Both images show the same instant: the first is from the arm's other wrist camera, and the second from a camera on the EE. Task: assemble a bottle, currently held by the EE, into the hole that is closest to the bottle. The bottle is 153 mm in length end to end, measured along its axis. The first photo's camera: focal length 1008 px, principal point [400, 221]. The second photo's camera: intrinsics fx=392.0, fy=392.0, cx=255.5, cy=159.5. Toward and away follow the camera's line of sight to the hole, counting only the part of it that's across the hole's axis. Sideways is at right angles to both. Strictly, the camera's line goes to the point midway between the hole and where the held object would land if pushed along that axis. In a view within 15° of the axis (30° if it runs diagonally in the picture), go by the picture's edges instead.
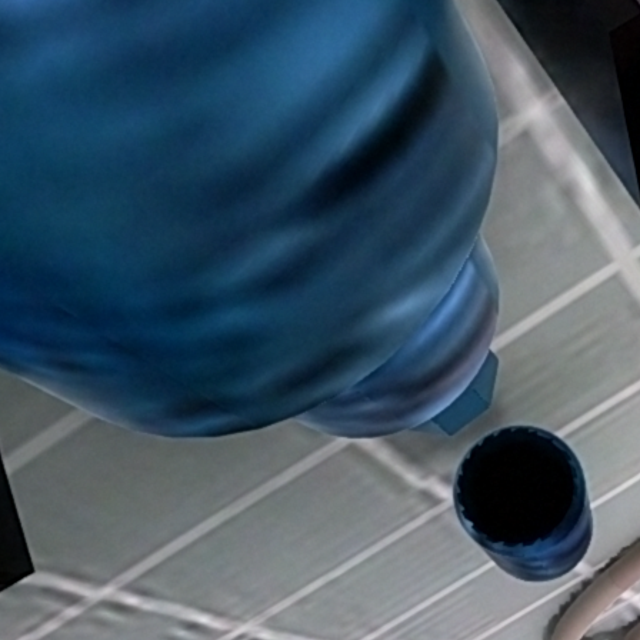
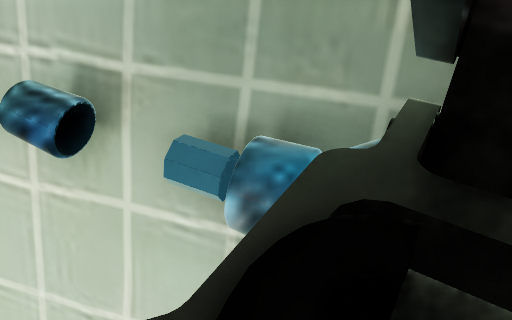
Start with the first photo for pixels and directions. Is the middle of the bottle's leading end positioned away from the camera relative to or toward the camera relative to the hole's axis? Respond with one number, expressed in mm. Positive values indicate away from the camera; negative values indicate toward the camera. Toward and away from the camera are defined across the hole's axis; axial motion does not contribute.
4.2
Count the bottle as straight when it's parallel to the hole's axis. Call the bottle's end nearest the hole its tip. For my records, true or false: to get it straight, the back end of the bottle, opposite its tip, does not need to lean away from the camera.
False
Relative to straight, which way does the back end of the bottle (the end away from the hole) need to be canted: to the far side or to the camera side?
Far side
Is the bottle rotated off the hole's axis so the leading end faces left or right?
right
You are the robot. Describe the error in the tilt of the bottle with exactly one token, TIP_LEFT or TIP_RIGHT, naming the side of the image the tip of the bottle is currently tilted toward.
TIP_RIGHT
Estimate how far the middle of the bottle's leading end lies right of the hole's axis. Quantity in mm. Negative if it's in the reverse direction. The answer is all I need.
-2.1
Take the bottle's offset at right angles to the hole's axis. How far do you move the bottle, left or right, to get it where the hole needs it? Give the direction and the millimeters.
2.1 mm right
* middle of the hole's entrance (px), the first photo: [516, 485]
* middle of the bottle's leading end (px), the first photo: [440, 377]
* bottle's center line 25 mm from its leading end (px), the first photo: [364, 299]
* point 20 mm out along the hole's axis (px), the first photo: [488, 431]
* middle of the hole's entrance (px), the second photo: [75, 129]
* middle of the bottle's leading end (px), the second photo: [177, 158]
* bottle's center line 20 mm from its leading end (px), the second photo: [240, 180]
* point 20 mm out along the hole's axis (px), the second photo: [135, 155]
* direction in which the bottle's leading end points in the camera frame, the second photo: [-0.92, -0.29, 0.27]
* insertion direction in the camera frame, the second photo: [-0.91, -0.37, 0.17]
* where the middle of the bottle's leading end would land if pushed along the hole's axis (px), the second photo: [86, 120]
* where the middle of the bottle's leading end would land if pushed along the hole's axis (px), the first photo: [490, 467]
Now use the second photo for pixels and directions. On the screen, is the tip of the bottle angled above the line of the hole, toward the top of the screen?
No
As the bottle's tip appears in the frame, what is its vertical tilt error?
Tip tilted down
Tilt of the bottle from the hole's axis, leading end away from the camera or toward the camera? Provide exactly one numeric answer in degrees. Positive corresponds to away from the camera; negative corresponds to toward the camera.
7
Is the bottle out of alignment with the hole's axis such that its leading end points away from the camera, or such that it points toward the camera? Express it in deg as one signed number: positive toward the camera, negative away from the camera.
-7
